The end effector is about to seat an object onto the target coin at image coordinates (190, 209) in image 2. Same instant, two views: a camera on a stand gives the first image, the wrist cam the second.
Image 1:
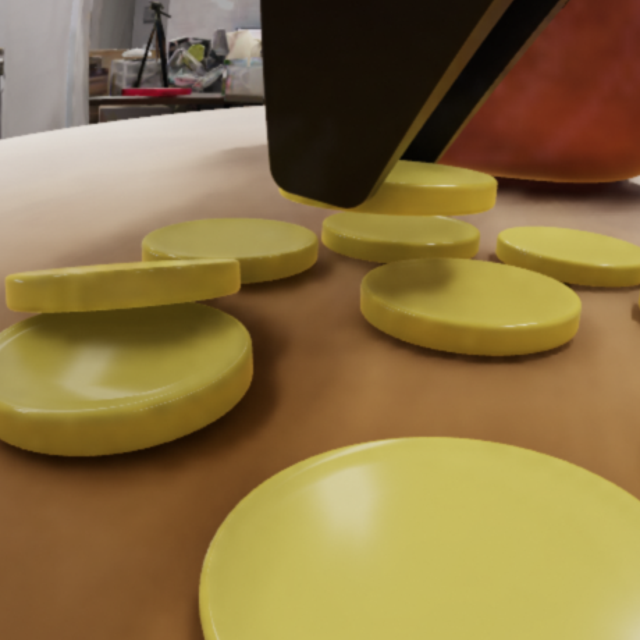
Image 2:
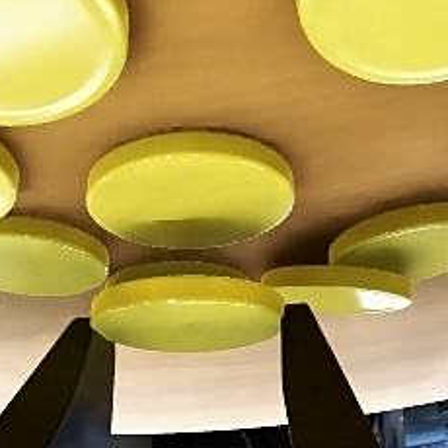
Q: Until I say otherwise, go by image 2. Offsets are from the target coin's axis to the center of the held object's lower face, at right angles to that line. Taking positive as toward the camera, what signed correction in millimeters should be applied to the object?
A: +13.1 mm
